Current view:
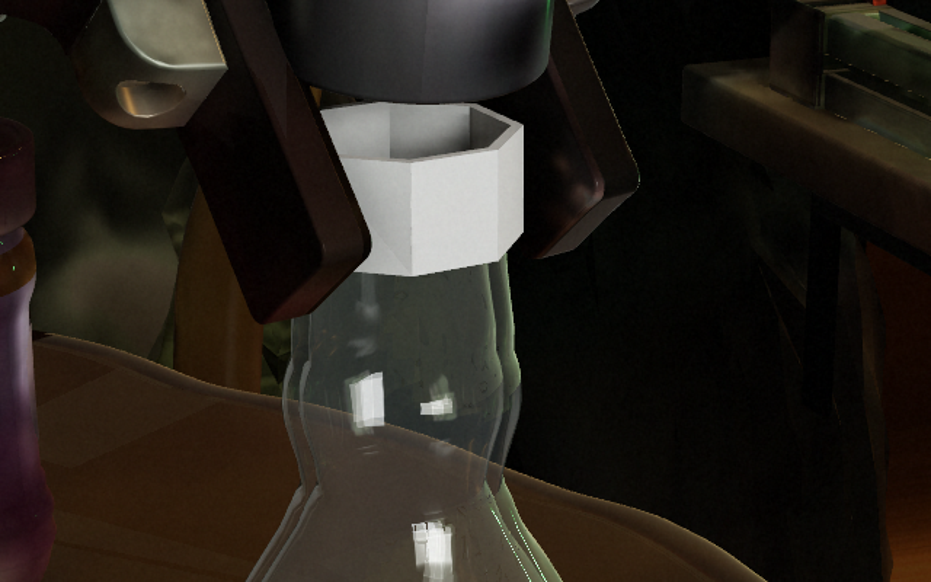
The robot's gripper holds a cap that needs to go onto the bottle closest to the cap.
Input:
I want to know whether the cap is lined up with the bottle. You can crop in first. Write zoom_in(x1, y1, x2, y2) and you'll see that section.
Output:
zoom_in(110, 0, 630, 520)
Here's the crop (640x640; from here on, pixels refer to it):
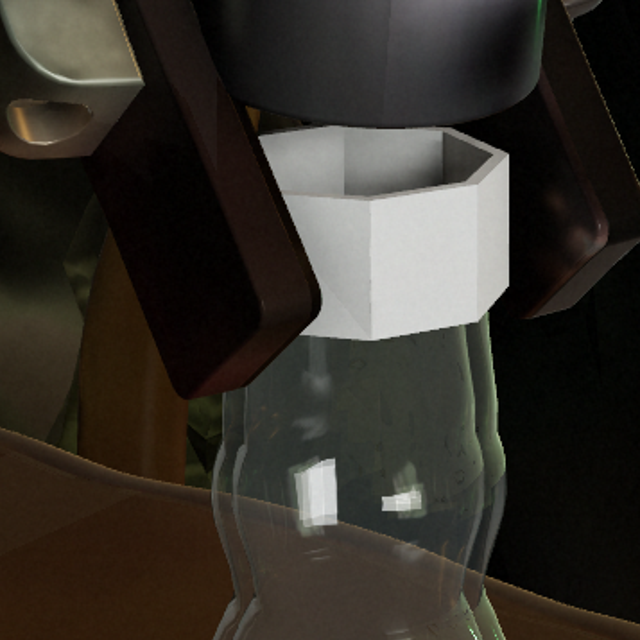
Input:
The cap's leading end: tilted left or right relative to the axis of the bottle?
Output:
Left
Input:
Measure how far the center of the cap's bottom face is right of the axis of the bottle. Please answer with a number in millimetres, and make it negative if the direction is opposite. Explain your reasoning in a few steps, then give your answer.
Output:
Leading end at [361, 65], bottle at [355, 158]
Gap along the axis ≈ 9.4 mm
Pushed straight on, it lands at [362, 159]
Its miss has a component of 7.0 px right
Scale that way ≈ 10.17 px/mm
Offset = 7.0 / 10.17 = 0.7 mm
Final answer: 0.7
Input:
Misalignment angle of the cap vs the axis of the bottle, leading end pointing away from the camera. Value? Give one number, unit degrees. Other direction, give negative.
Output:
6
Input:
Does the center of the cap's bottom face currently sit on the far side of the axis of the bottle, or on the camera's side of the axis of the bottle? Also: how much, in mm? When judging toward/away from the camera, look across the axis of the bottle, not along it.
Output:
Camera's side, 0.3 mm
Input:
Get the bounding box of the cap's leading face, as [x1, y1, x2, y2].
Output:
[182, 5, 539, 132]
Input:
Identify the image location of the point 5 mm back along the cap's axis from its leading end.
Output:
[364, 17]
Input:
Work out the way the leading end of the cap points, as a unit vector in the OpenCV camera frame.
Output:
[-0.07, 0.90, 0.42]
